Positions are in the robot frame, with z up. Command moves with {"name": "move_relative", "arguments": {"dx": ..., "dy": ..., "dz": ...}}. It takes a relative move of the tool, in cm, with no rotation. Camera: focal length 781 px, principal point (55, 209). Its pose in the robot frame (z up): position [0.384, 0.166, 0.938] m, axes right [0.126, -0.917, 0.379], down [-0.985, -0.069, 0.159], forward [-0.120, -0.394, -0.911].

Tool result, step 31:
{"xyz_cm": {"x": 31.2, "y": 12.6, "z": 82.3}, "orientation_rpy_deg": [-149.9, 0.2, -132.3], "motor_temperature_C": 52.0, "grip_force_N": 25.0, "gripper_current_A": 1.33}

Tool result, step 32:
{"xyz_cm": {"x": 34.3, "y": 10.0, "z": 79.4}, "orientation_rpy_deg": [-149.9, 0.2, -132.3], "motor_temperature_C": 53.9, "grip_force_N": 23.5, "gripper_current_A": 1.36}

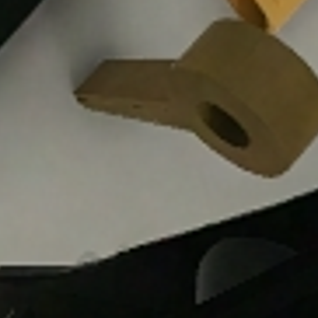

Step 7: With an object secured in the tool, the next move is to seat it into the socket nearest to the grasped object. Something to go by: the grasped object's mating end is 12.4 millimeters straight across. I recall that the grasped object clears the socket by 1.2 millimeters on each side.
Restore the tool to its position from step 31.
{"name": "move_relative", "arguments": {"dx": -3.1, "dy": 2.6, "dz": 2.9}}
